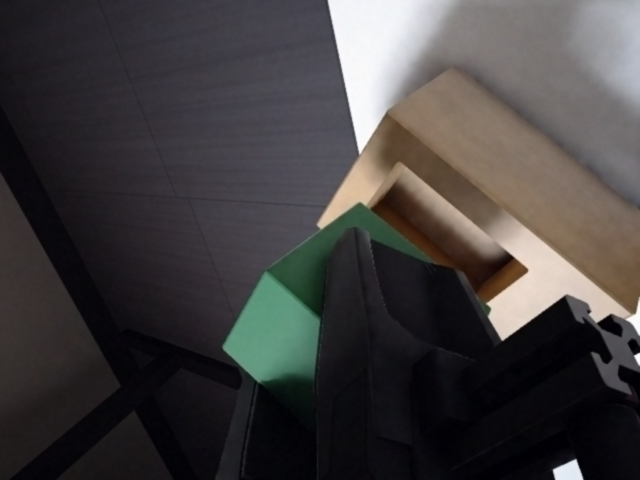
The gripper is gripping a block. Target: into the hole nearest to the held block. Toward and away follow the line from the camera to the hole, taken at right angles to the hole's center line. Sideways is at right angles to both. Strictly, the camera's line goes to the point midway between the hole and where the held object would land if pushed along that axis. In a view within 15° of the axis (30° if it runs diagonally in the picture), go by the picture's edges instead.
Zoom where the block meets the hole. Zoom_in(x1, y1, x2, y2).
zoom_in(260, 0, 640, 380)
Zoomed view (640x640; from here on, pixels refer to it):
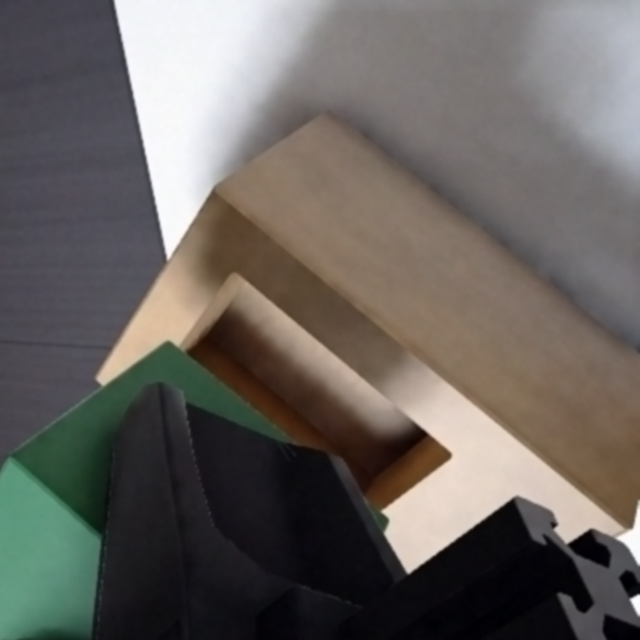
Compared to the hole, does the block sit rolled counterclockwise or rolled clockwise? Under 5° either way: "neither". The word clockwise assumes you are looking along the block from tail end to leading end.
neither
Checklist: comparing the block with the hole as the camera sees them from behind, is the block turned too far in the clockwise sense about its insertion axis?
No
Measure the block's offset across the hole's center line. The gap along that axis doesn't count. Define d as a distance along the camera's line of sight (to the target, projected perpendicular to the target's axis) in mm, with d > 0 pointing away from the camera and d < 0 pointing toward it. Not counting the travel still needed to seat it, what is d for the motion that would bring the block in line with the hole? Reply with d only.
4.5
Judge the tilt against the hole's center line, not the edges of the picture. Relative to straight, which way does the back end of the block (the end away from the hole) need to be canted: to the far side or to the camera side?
Far side
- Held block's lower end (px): (227,483)
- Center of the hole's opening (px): (286,417)
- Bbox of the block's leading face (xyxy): [91, 336, 392, 619]
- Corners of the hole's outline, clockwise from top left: (233,270), (454,455), (333,547), (150,386)
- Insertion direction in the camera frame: [0.56, -0.49, 0.67]
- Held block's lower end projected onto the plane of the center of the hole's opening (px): (296,398)
